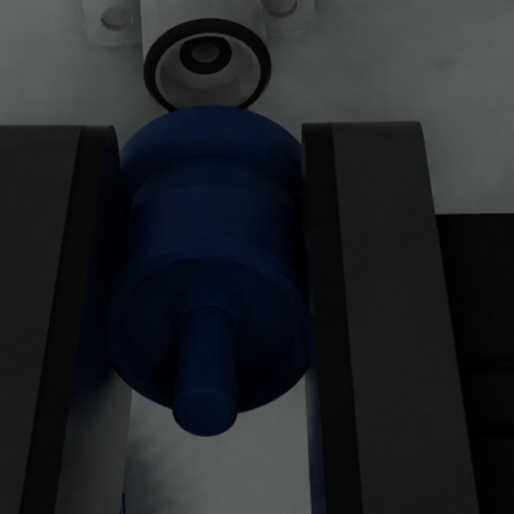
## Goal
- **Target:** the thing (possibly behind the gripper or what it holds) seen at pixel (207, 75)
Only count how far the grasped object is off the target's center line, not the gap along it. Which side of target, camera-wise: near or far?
Far.

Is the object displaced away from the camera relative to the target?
Yes

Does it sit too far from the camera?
Yes.

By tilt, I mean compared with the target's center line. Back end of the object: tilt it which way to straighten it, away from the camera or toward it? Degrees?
Away from the camera, 10°

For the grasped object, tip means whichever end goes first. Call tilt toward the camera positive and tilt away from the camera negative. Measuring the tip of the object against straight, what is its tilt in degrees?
-10°

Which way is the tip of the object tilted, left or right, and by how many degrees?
Right, 4 degrees
